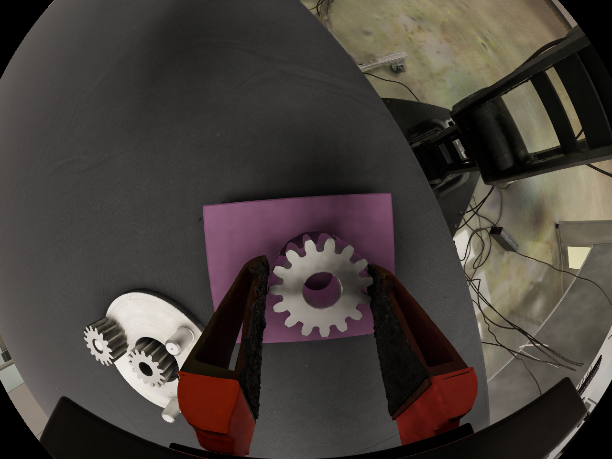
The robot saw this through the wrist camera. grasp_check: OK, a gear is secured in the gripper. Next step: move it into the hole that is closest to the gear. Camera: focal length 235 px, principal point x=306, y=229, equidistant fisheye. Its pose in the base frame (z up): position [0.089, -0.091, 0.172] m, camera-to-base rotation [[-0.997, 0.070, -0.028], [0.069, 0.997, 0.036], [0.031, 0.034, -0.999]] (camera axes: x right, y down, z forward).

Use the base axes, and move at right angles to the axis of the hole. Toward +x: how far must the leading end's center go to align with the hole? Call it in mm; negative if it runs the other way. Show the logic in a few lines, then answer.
Move to the right ≈ 0.7 mm, along [-1.00, 0.07, 0.00]
Move toward the bottom of the picture ≈ 2.2 mm, along [0.07, 1.00, 0.00]
x: 0.7 × -1.0 + 2.2 × 0.07 = -0.5 mm
So: -0.5

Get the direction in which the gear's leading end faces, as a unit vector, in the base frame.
[0.01, -0.02, -1.00]

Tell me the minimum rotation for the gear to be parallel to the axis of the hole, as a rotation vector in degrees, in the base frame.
[1, 1, 0]

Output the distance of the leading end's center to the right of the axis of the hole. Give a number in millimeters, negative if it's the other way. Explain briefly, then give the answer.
Leading end at x=316, y=275, hole at x=315, y=271
Gap along the axis ≈ 19.7 mm
Pushed straight in, it lands at x=314, y=267
Its miss has a component of 1.2 px to the left
Scale that way ≈ 1.73 px/mm
Offset = 1.2 / 1.73 = 0.7 mm
So: -0.7

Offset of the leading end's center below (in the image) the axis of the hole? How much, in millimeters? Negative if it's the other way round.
-2.2

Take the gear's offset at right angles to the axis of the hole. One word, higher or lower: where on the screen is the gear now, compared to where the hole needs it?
higher
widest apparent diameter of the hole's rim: 80 px
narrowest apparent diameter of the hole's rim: 77 px
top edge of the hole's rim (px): x=315, y=230
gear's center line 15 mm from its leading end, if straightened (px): x=319, y=283
